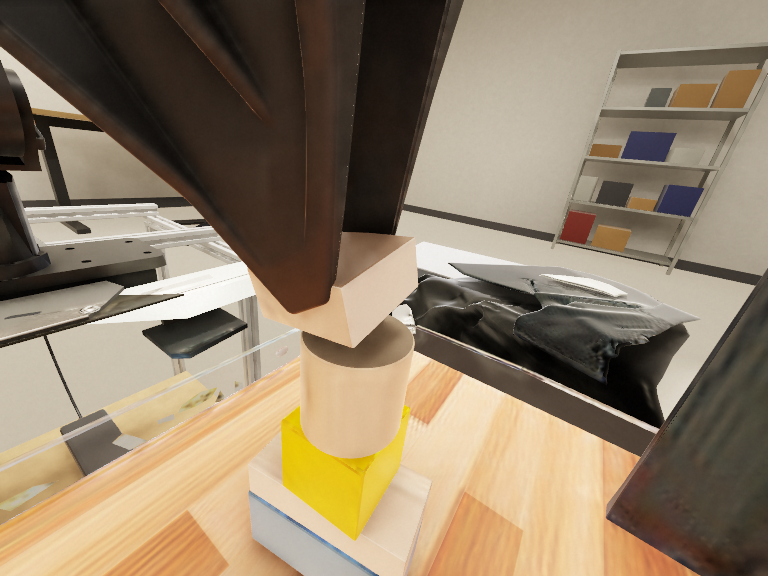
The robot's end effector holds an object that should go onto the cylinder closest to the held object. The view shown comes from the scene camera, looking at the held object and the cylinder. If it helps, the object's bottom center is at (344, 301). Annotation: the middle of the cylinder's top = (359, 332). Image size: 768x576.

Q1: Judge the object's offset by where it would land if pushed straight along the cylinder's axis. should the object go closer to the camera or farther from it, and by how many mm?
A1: closer to the camera, 1.8 mm

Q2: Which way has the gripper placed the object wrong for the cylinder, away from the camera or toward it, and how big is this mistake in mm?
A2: Away from the camera, 1.8 mm.

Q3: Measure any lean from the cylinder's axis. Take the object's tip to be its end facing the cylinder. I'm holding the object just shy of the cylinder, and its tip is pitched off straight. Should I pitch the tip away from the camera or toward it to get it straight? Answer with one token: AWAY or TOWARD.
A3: TOWARD

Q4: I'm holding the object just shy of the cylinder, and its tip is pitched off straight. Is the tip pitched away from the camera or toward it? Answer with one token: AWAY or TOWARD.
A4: AWAY

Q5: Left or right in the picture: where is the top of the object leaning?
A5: Left
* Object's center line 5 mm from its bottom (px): (340, 285)
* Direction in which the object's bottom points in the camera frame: [0.11, 0.88, 0.46]

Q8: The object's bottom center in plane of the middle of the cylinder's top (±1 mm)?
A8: No
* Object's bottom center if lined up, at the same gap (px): (361, 306)
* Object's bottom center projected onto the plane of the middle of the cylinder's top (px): (342, 328)
